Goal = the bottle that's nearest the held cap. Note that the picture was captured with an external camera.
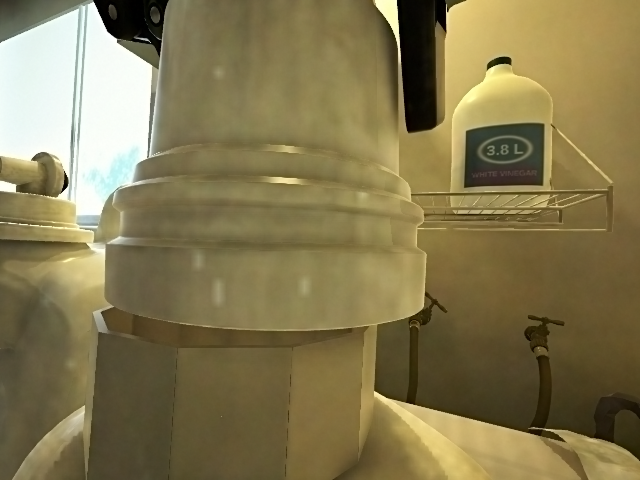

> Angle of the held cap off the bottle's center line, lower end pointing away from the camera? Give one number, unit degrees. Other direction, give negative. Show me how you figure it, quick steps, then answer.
If it were straight, the held cap would be seen about 82° from end-on
It's seen about 81° from end-on
Its top leans 82 - 81 = 1° toward the camera, so its lower end points away from the camera
So: +1

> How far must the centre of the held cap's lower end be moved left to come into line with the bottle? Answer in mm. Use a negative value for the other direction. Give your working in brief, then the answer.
Lower end at (273, 294), bottle at (249, 306)
Gap along the axis ≈ 3.1 mm
Pushed straight on, it lands at (273, 305)
Its miss has a component of 23.6 px right
Scale that way ≈ 3.9 px/mm
Offset = 23.6 / 3.9 = 6.1 mm
So: +6.1

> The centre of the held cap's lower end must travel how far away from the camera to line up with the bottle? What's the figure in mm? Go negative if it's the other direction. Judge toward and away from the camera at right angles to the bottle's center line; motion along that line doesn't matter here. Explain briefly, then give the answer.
Lower end at (273, 294), bottle at (249, 306)
Gap along the axis ≈ 3.1 mm
Pushed straight on, it lands at (273, 305)
Its miss has a component of 0.5 px away from the camera
Scale that way ≈ 0.72 px/mm
Offset = 0.5 / 0.72 = 0.7 mm
So: -0.7

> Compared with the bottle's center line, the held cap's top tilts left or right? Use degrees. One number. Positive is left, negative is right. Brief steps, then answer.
Lower end at (273, 294)
50 mm back along its center line: (284, 107)
If it were straight, that would be at (283, 108)
The difference has a component of 1.1 px right
At about 3.75 px/mm, that's 1.1 / 3.75 = 0.3 mm
Its top leans asin(0.3 / 50) = 0° that way
So: 0
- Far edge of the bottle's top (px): (253, 289)
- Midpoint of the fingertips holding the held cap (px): (319, 165)
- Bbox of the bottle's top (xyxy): [95, 289, 374, 346]
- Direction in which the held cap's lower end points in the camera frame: [-0.05, 1.00, -0.03]
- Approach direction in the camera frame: [-0.04, 1.00, -0.04]
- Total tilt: 1°
